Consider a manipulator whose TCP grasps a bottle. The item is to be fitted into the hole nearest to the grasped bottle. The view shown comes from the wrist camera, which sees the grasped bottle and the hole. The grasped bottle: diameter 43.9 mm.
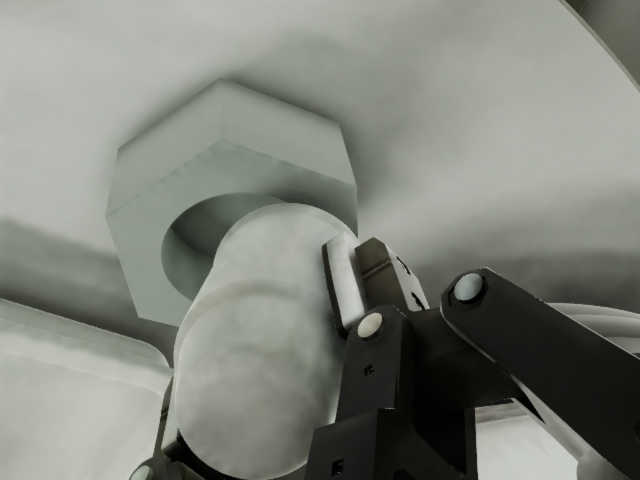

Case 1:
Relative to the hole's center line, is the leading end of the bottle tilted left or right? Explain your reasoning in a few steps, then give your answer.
Leading end at (291, 277)
50 mm back along its center line: (265, 365)
If it were straight, that would be at (312, 429)
The difference has a component of 41.4 px left
At about 4.62 px/mm, that's 41.4 / 4.62 = 9.0 mm
Its rear end leans asin(9.0 / 50) = 10° that way, so its leading end points right
Final answer: Right
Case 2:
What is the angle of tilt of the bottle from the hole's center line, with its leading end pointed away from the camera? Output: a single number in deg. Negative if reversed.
22
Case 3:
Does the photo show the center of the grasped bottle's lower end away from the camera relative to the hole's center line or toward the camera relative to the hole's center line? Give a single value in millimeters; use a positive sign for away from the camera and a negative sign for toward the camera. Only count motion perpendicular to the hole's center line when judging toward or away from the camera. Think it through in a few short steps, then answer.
Leading end at (291, 277), hole at (241, 256)
Gap along the axis ≈ 10.2 mm
Pushed straight in, it lands at (288, 253)
Its miss has a component of 1.3 px away from the camera
Scale that way ≈ 2.58 px/mm
Offset = 1.3 / 2.58 = 0.5 mm
Final answer: 0.5
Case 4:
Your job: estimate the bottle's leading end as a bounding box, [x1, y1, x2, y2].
[214, 202, 369, 347]
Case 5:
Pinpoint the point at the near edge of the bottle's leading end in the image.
(291, 201)
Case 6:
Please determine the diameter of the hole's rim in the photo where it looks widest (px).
159 px
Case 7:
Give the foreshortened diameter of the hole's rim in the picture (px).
119 px
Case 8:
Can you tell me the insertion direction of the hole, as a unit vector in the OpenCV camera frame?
[-0.13, -0.64, 0.76]
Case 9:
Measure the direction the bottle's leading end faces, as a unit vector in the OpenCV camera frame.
[0.07, -0.32, 0.95]
